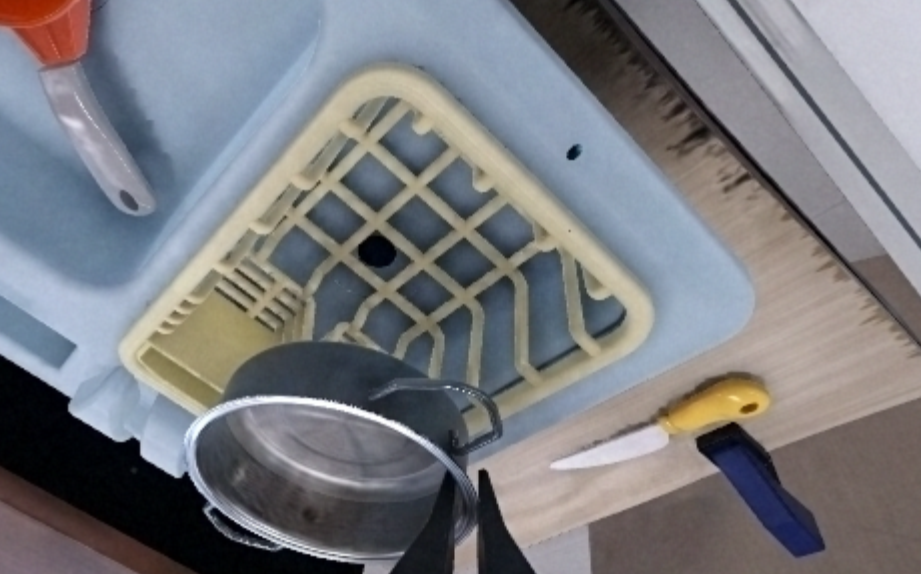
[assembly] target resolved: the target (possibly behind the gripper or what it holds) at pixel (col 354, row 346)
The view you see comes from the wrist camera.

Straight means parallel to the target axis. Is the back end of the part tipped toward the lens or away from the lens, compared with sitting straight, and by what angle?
Away from the lens, 3°

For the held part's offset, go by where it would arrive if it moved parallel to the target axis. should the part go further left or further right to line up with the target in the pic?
further left

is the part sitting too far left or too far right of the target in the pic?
too far right

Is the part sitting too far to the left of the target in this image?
No

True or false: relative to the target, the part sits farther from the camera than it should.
True

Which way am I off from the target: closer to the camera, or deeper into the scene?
Deeper into the scene.
